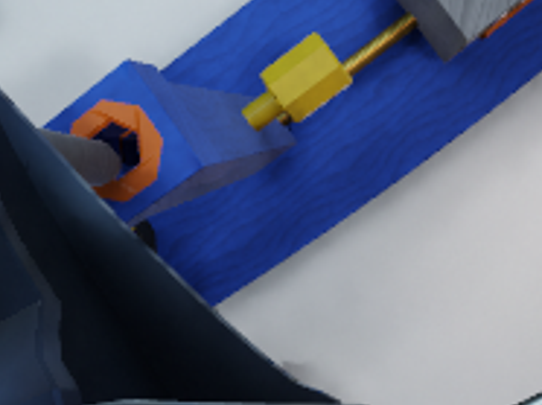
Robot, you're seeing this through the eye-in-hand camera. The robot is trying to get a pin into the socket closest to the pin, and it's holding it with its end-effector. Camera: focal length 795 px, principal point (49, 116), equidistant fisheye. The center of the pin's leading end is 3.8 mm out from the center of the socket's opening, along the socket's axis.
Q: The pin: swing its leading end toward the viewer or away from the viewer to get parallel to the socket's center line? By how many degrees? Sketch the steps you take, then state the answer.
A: Leading end at (109, 166)
10 mm back along its center line: (83, 161)
If it were straight, that would be at (93, 168)
The difference has a component of 9.3 px away from the viewer
At about 4.41 px/mm, that's 9.3 / 4.41 = 2.1 mm
Its tail end leans asin(2.1 / 10) = 12° that way, so its leading end points toward the viewer
Answer: 12° away
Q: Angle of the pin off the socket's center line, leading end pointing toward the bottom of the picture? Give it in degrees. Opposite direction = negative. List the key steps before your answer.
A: Leading end at (109, 166)
10 mm back along its center line: (83, 161)
If it were straight, that would be at (93, 168)
The difference has a component of 8.3 px toward the top of the picture
At about 4.74 px/mm, that's 8.3 / 4.74 = 1.8 mm
Its tail end leans asin(1.8 / 10) = 10° that way, so its leading end points toward the bottom of the picture
Answer: 10
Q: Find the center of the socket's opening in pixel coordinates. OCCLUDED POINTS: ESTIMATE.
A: (113, 151)
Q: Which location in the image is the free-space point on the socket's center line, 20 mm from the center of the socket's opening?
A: (81, 154)
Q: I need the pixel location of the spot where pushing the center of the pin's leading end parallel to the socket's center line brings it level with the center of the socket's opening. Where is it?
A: (114, 165)
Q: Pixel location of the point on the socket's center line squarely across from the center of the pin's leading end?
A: (108, 151)
